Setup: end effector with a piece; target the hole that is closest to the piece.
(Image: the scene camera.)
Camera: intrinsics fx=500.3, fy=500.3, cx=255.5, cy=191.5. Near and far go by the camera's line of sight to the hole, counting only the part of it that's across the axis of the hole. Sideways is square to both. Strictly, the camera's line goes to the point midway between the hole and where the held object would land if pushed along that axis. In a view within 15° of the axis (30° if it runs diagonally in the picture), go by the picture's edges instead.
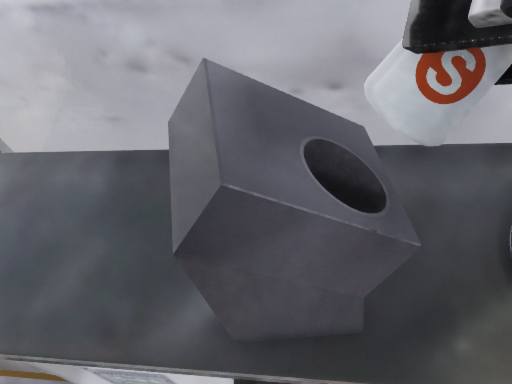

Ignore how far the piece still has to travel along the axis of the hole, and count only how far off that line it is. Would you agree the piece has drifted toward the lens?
No
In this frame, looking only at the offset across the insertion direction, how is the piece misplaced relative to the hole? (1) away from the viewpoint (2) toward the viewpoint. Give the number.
1
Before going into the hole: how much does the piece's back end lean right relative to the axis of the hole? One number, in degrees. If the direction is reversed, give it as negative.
0
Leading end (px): [399, 116]
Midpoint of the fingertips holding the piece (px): [446, 39]
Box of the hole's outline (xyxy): [303, 139, 386, 213]
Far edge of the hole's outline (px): [359, 159]
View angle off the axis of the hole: 64°
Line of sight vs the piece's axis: 73°
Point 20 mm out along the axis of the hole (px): [378, 137]
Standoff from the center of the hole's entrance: 30 mm
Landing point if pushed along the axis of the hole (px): [348, 174]
